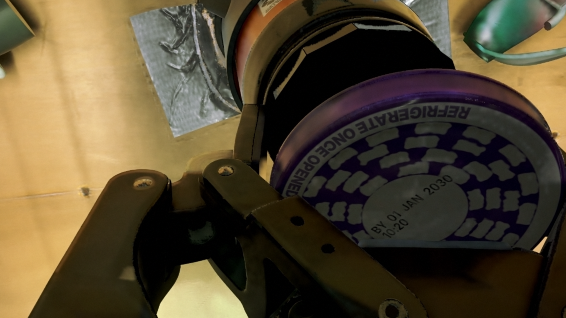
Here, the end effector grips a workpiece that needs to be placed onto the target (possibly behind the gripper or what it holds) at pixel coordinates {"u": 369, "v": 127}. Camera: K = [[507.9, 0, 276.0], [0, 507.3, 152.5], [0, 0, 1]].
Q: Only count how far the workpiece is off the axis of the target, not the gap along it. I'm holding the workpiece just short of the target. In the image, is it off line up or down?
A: down
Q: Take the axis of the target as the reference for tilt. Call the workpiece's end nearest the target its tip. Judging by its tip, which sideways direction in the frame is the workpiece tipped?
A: Right
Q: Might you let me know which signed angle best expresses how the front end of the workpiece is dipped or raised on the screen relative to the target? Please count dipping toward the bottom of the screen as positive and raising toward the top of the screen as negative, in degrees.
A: -11.4°
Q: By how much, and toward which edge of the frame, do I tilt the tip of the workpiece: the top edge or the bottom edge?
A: 11.4° toward the bottom edge
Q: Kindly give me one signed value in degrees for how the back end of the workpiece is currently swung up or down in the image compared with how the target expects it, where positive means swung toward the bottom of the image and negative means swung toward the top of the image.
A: +11.4°
